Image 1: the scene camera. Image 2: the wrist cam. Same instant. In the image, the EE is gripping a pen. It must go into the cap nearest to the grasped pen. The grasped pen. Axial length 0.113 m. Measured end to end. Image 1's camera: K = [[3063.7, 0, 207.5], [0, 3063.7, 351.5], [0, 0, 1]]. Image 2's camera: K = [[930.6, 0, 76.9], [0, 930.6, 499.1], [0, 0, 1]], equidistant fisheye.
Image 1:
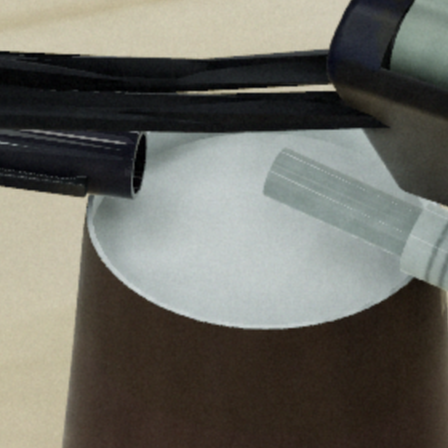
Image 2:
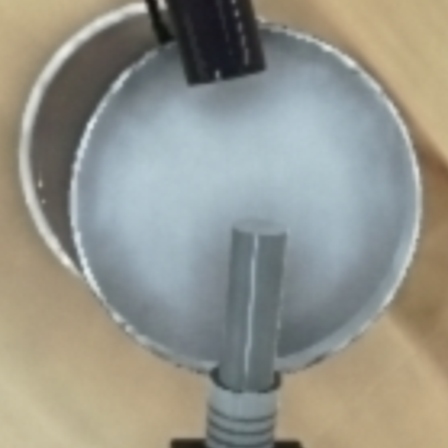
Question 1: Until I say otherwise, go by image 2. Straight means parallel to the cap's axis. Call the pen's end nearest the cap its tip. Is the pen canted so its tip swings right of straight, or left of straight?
Right
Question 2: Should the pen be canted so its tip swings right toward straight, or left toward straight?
Left
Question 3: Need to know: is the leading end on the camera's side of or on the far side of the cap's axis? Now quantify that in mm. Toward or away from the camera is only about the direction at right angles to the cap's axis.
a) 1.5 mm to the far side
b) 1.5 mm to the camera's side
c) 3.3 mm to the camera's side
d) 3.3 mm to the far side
c
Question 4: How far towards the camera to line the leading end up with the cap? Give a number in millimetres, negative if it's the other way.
-3.3
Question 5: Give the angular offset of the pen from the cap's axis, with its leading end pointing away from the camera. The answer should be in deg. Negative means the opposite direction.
-5.4
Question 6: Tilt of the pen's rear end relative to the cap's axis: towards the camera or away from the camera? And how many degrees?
5.4 degrees away
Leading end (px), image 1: (275, 171)
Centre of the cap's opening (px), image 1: (139, 163)
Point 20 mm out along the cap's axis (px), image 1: (254, 180)
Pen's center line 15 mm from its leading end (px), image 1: (354, 207)
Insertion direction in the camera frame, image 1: [-0.98, -0.15, 0.14]
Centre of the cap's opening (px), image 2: (227, 78)
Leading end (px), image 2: (259, 226)
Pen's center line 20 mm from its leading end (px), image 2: (249, 342)
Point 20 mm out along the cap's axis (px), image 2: (256, 200)
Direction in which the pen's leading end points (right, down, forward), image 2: [0.00, -0.83, -0.55]
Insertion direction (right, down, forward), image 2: [-0.26, -0.87, -0.43]
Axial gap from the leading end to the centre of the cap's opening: 23.6 mm
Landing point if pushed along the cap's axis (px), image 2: (226, 79)
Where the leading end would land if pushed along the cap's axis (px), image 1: (138, 151)
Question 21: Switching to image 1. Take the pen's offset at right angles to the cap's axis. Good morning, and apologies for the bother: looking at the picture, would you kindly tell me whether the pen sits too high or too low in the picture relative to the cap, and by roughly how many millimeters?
Too high, by 1.9 mm
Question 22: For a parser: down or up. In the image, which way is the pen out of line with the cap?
up
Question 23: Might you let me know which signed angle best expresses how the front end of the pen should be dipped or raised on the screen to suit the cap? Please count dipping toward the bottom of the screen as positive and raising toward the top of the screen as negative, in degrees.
+15.5°
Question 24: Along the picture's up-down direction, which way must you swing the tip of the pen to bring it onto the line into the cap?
Downward
